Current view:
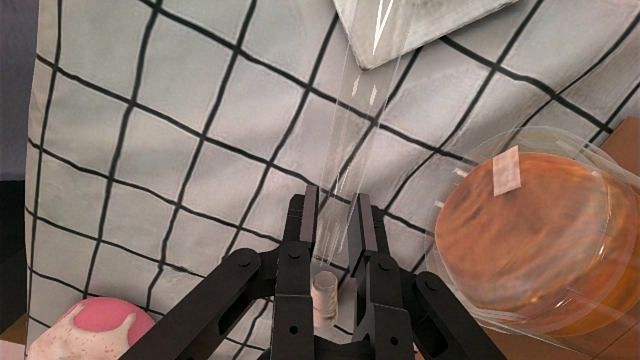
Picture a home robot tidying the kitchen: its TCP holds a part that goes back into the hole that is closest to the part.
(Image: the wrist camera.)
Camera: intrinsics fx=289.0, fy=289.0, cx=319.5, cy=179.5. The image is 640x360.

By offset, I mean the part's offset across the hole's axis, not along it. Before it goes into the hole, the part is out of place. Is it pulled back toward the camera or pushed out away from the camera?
Pushed out
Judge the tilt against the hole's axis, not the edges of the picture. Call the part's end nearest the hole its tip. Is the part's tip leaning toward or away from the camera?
It's leaning away from the camera.
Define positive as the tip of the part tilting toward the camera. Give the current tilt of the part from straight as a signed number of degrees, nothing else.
-12
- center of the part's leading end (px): (321, 257)
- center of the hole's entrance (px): (325, 279)
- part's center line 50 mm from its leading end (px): (336, 196)
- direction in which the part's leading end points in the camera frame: [-0.15, 0.78, 0.61]
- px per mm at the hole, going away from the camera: 1.2
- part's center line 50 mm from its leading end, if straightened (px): (328, 183)
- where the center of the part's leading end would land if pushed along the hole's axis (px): (319, 275)
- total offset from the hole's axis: 4.6 mm
